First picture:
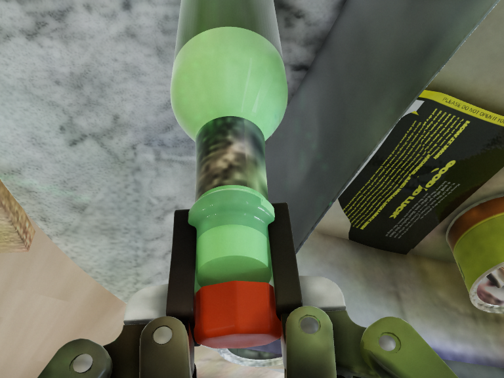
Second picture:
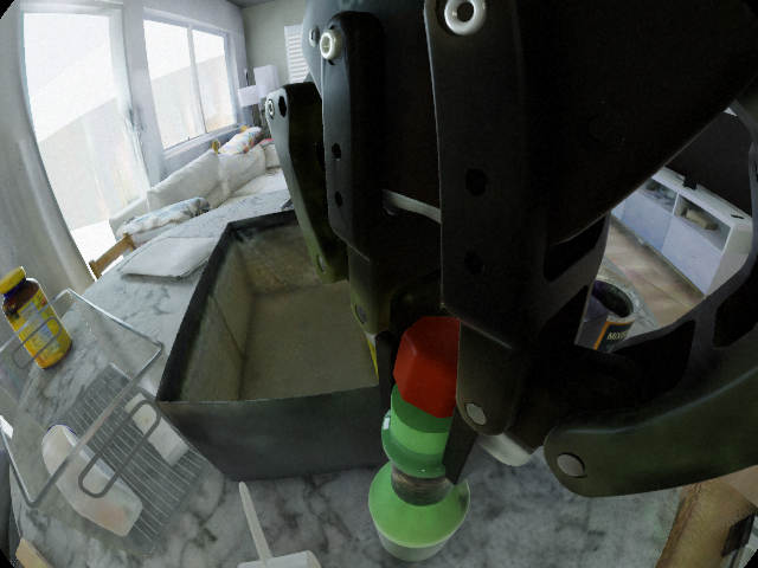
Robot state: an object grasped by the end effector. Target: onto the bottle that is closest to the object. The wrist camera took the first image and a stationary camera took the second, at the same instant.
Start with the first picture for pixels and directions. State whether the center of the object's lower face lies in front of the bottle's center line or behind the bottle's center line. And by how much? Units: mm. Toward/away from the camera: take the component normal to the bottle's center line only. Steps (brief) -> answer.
The first picture: leading end at (236, 293), bottle at (233, 277)
The second picture: leading end at (439, 382), bottle at (433, 397)
Let g be the gap along the axis, d the offset away from the first picture's camera, and s the offset to the right in the first picture
s ≈ 0.5 mm
In the first picture it looks 4.4 mm out along the axis: 0.83 g + 0.55 d = 4.4
In the second picture it looks 1.3 mm across the axis (right is positive): 0.71 d - 0.7 s = 1.3
Solving: g = 3.8 mm, d = 2.3 mm
=> behind, 2.3 mm
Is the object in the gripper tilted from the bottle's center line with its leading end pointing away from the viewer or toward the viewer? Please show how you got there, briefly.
If it were straight, the object would be seen about 58° from end-on
It's seen about 74° from end-on
Its tail end leans 74 - 58 = 16° away from the viewer, so its leading end points toward the viewer
=> toward
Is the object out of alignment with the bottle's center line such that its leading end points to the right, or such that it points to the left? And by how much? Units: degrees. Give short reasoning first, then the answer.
Leading end at (236, 293)
10 mm back along its center line: (237, 328)
If it were straight, that would be at (236, 325)
The difference has a component of 1.0 px to the right
At about 3.65 px/mm, that's 1.0 / 3.65 = 0.3 mm
Its tail end leans asin(0.3 / 10) = 2° that way, so its leading end points to the left
=> left, 2°
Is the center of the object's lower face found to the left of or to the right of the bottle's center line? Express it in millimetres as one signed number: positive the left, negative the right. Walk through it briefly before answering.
Leading end at (236, 293), bottle at (233, 277)
Gap along the axis ≈ 3.7 mm
Pushed straight on, it lands at (235, 282)
Its miss has a component of 1.7 px to the right
Scale that way ≈ 3.45 px/mm
Offset = 1.7 / 3.45 = 0.5 mm
=> -0.5
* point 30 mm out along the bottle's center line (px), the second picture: (441, 306)
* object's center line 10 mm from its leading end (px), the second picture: (450, 351)
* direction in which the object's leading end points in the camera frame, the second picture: [-0.15, 0.90, 0.41]
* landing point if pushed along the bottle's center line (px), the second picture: (438, 391)
